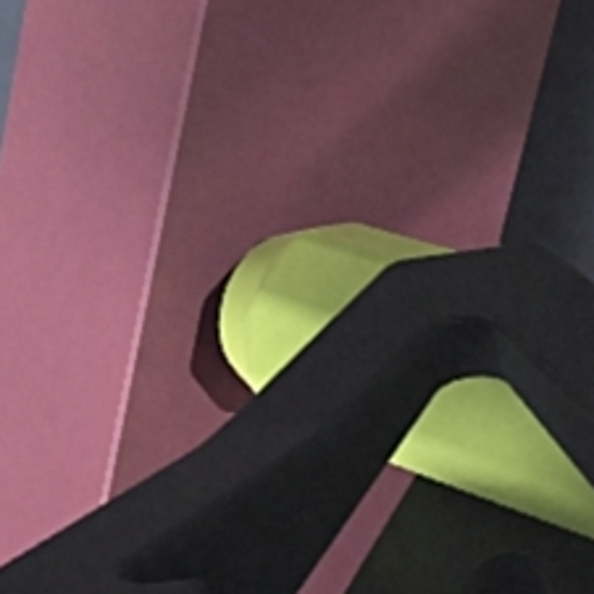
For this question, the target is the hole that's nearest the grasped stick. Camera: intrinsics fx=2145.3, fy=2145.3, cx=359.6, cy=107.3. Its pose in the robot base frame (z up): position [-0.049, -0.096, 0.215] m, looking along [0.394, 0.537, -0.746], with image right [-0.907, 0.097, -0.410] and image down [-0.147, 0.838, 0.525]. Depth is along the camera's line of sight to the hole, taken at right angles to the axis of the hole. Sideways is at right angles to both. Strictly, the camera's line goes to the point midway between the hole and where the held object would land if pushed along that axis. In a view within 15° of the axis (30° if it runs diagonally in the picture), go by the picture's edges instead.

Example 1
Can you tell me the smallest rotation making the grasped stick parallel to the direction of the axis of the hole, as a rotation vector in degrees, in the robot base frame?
[-3, 11, -7]
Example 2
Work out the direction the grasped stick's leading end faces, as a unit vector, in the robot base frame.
[0.96, 0.12, -0.26]
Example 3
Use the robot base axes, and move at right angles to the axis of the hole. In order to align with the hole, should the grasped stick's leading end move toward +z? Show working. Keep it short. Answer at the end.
Move toward the bottom of the picture ≈ 1.1 mm, along [0.38, 0.56, 0.74]
Move further from the camera ≈ 7.8 mm, along [-0.25, 0.83, -0.50]
z: 1.1 × 0.74 + 7.8 × -0.5 = -3.1 mm
So: no
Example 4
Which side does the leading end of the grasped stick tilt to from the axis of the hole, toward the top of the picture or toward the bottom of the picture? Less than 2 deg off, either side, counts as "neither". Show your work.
Leading end at (270, 306)
10 mm back along its center line: (349, 331)
If it were straight, that would be at (335, 354)
The difference has a component of 26.0 px toward the top of the picture
At about 11.09 px/mm, that's 26.0 / 11.09 = 2.3 mm
Its tail end leans asin(2.3 / 10) = 13° that way, so its leading end points toward the bottom of the picture
So: down
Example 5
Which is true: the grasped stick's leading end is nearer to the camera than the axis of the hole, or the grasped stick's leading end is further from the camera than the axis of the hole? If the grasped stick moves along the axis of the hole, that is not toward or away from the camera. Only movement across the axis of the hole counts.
nearer
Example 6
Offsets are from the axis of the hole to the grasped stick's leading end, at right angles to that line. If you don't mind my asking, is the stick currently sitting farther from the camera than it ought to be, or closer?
closer
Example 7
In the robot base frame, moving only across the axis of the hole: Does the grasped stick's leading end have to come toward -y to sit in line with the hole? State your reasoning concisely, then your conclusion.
Move toward the bottom of the picture ≈ 1.1 mm, along [0.38, 0.56, 0.74]
Move further from the camera ≈ 7.8 mm, along [-0.25, 0.83, -0.50]
y: 1.1 × 0.56 + 7.8 × 0.83 = 7.1 mm
So: no
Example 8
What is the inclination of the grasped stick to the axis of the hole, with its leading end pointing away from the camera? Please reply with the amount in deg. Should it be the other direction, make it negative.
0
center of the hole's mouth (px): (273, 323)
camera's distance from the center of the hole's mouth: 21.1 cm
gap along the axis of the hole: 5.4 mm
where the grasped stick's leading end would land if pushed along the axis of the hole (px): (236, 281)
